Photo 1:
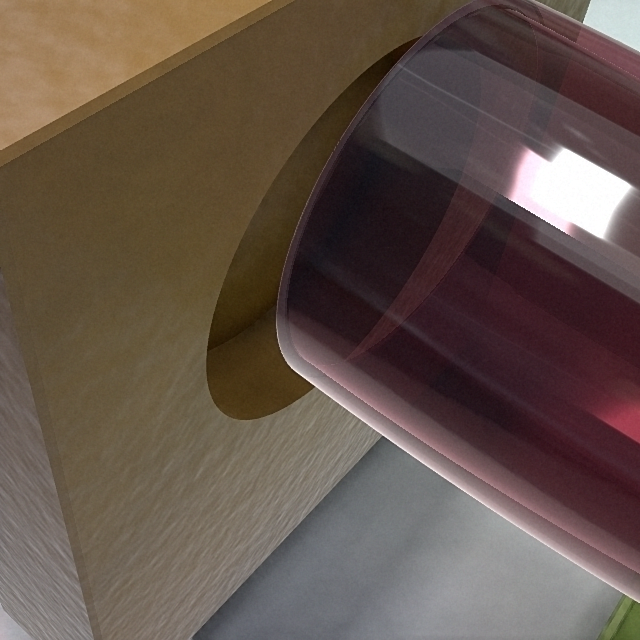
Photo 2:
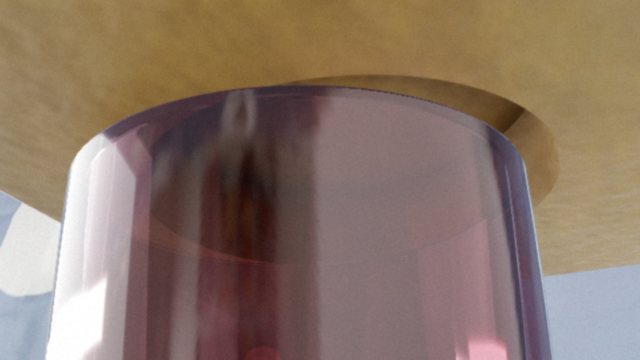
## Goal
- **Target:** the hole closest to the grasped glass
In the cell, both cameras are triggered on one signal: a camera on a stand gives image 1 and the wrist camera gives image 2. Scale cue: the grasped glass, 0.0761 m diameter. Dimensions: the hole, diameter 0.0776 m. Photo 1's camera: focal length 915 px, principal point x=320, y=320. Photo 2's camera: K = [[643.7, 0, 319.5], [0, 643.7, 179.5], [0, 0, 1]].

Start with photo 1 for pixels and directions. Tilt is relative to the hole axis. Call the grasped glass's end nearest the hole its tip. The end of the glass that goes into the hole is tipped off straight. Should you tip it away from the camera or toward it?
toward
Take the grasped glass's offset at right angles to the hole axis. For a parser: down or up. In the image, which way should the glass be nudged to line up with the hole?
down
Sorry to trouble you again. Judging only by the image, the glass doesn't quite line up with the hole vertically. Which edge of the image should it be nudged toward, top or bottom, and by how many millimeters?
Bottom, 12.1 mm
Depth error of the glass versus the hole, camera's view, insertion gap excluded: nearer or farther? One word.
farther
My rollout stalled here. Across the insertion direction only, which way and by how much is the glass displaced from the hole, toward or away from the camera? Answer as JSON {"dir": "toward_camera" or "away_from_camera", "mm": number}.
{"dir": "away_from_camera", "mm": 3.8}
